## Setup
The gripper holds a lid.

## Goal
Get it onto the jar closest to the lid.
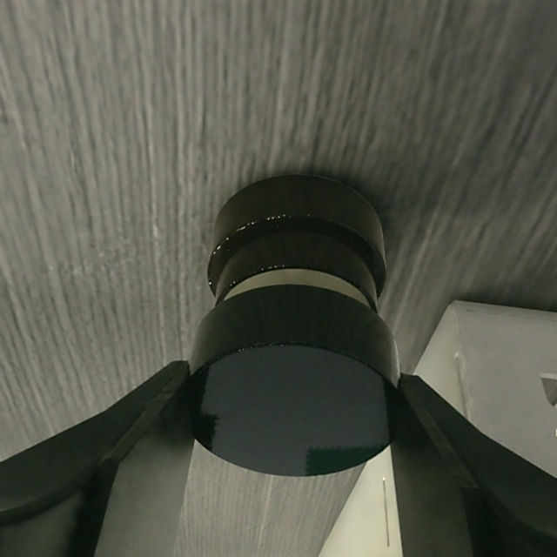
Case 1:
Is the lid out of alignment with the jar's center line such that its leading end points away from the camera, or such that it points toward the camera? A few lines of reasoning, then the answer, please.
Leading end at (293, 358)
10 mm back along its center line: (292, 395)
If it were straight, that would be at (293, 397)
The difference has a component of 2.4 px toward the camera
At about 2.6 px/mm, that's 2.4 / 2.6 = 0.9 mm
Its tail end leans asin(0.9 / 10) = 5° that way, so its leading end points away from the camera
Answer: Away
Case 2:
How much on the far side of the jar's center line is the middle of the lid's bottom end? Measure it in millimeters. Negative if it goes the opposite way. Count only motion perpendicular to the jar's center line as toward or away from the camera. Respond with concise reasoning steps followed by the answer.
Leading end at (293, 358), jar at (295, 321)
Gap along the axis ≈ 16.1 mm
Pushed straight on, it lands at (295, 302)
Its miss has a component of 18.7 px toward the camera
Scale that way ≈ 2.65 px/mm
Offset = 18.7 / 2.65 = 7.1 mm
Answer: -7.1
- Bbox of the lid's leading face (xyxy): [192, 283, 397, 420]
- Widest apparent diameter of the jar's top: 165 px
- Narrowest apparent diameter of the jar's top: 103 px
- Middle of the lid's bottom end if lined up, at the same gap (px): (294, 376)
